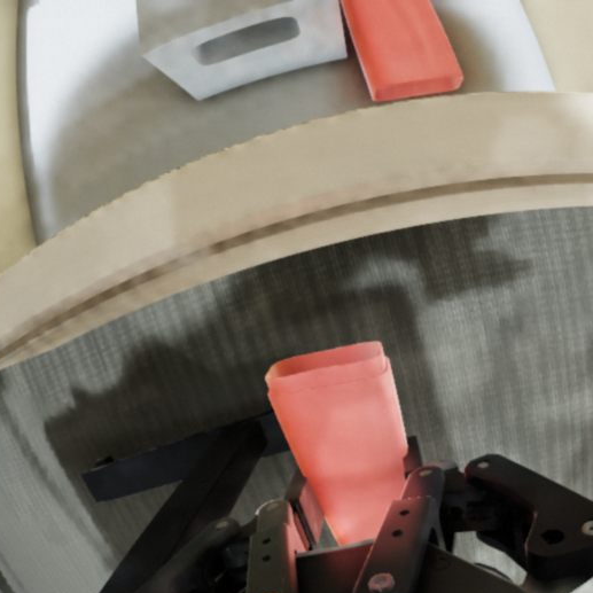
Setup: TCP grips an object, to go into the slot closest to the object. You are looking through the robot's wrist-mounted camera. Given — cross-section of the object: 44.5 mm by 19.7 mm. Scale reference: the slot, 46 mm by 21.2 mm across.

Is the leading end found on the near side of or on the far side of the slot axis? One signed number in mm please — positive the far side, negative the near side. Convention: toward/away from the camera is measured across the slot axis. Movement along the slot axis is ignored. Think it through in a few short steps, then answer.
Leading end at (322, 359), slot at (245, 41)
Gap along the axis ≈ 143.9 mm
Pushed straight in, it lands at (242, 8)
Its miss has a component of 31.9 px to the near side
Scale that way ≈ 1.28 px/mm
Offset = 31.9 / 1.28 = 24.9 mm
Answer: -24.9
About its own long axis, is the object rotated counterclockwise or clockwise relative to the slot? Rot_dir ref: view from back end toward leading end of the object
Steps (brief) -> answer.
Across its leading end, its midline runs from (268, 371) to (381, 347)
Matched to the slot, that would run from (267, 373) to (381, 345)
So it's rolled about 5° counterclockwise
Answer: Counterclockwise
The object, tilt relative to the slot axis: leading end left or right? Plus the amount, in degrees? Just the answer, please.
Left, 4 degrees
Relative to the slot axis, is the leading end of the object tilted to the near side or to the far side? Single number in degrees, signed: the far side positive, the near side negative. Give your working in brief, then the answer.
If it were straight, the object would be seen about 101° from end-on
It's seen about 111° from end-on
Its back end leans 111 - 101 = 10° to the far side, so its leading end points to the near side
Answer: -10
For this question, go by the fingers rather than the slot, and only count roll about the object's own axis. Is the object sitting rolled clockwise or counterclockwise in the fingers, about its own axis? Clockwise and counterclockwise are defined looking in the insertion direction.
Counterclockwise
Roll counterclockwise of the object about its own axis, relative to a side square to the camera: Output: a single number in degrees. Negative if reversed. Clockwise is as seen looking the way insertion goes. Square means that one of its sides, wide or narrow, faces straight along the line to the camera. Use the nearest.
16
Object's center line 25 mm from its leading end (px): (341, 418)
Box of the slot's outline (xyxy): [191, 16, 300, 64]
